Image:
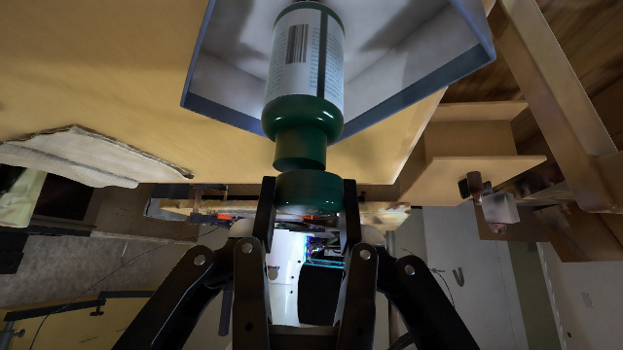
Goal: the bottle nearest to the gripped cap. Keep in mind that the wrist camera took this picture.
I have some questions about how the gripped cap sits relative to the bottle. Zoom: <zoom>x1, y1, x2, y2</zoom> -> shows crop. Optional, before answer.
<zoom>260, 120, 390, 250</zoom>
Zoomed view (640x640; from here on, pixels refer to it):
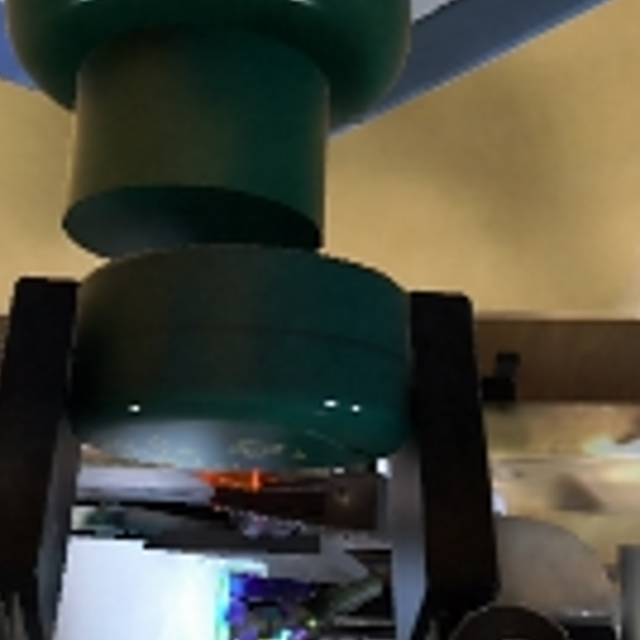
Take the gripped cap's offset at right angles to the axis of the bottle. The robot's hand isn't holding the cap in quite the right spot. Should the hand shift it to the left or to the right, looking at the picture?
It should shift it to the left.
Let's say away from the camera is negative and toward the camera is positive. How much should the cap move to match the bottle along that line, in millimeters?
+2.7 mm
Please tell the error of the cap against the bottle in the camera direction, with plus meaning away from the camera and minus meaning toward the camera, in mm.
+2.7 mm
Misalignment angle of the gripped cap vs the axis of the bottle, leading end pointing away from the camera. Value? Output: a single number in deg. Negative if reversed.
-1
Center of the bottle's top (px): [193, 235]
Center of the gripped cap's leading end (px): [243, 297]
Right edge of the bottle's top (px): [324, 244]
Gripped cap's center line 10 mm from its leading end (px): [240, 379]
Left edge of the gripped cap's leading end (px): [77, 289]
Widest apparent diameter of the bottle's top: 263 px
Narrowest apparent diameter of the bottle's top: 92 px
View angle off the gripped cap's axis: 73 deg
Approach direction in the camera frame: [0.05, -0.94, 0.32]
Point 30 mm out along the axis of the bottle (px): [174, 489]
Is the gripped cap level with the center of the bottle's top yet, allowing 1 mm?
No
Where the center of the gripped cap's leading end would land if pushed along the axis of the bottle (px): [246, 247]
